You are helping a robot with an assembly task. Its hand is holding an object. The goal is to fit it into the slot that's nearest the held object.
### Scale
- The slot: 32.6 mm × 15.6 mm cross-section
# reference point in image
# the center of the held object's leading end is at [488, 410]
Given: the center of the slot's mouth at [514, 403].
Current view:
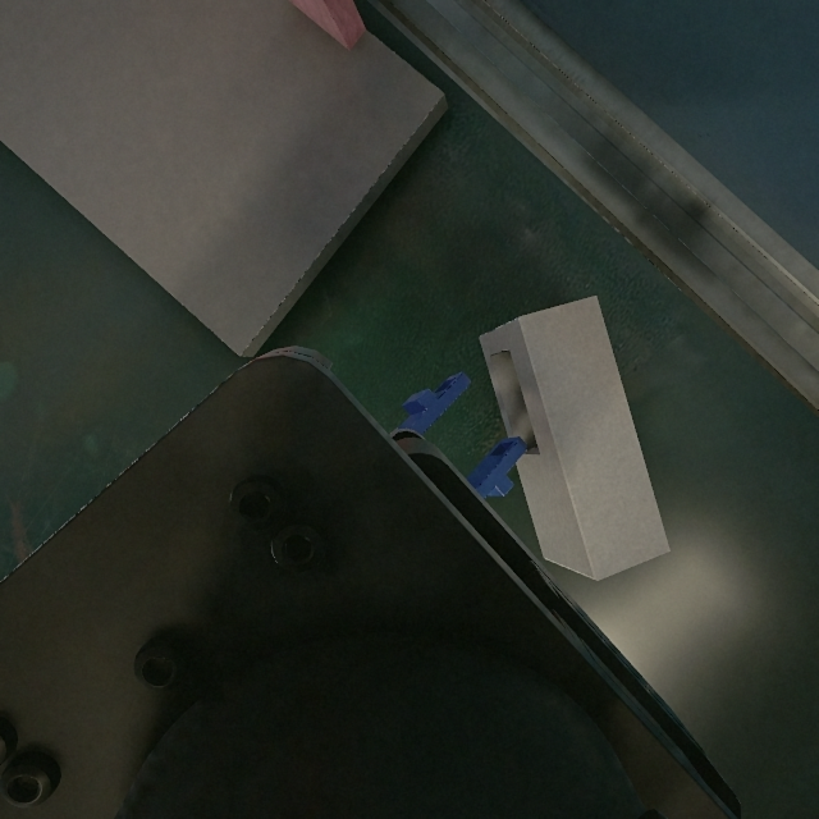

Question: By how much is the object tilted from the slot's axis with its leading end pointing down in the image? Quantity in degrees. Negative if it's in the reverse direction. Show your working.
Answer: Leading end at [488, 410]
10 mm back along its center line: [467, 433]
If it were straight, that would be at [458, 419]
The difference has a component of 15.3 px down in the image
At about 3.37 px/mm, that's 15.3 / 3.37 = 4.5 mm
Its tail end leans asin(4.5 / 10) = 27° that way, so its leading end points up in the image
Answer: -27
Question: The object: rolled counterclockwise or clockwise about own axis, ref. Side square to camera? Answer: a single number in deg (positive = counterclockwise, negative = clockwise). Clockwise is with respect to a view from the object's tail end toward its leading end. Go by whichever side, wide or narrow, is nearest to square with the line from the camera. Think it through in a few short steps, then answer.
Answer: Across its leading end, its midline runs from [456, 373] to [520, 446]
Square to the camera, that would run from [451, 377] to [525, 444]
So it's rolled about 15° clockwise
Answer: -15
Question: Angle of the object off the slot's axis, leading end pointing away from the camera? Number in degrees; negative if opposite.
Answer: 7
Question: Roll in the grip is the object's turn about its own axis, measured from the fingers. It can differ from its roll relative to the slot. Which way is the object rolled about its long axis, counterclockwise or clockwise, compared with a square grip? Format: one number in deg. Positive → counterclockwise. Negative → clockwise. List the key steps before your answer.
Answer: Across its leading end, its midline runs from [456, 373] to [520, 446]
Square in the fingers, that would run from [456, 373] to [519, 446]
So it's rolled about 1° counterclockwise
Answer: 1
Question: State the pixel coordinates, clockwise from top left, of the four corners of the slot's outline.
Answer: [489, 355], [509, 348], [540, 454], [518, 453]
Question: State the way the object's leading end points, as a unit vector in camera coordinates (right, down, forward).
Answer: [0.66, -0.67, 0.33]
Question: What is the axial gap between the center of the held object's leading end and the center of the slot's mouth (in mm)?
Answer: 8.5 mm
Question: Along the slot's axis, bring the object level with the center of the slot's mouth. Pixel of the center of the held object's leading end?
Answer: [513, 402]
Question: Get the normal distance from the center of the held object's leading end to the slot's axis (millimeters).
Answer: 0.2 mm
